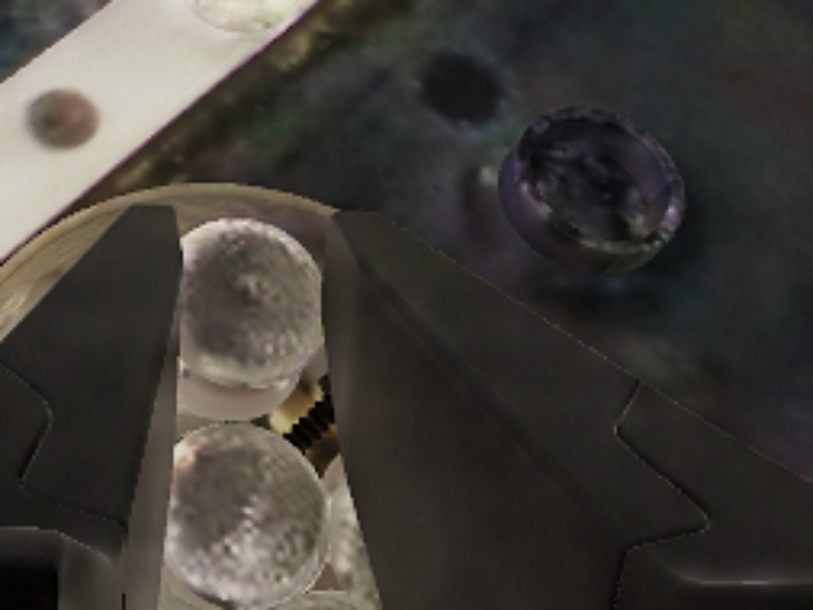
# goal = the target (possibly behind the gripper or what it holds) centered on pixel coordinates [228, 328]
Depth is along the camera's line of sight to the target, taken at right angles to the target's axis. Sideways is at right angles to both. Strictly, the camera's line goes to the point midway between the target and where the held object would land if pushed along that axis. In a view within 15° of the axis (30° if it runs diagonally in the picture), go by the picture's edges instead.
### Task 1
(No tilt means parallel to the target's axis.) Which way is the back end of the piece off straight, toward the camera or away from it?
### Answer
Toward the camera, by 6°.
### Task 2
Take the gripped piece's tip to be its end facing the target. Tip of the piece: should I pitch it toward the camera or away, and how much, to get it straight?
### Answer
Toward, 6°
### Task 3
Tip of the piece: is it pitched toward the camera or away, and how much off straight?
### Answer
Away, 6°
